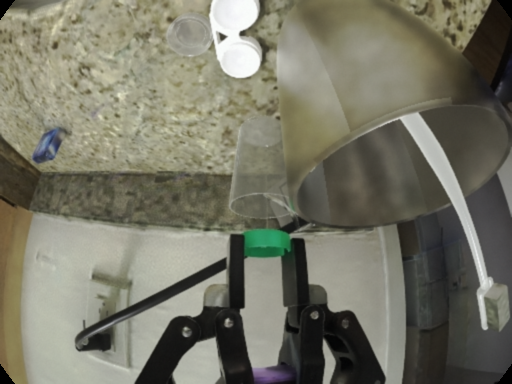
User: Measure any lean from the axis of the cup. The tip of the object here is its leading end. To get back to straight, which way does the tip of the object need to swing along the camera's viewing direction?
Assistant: Toward the camera

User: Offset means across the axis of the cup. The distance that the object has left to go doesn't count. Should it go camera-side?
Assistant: No.
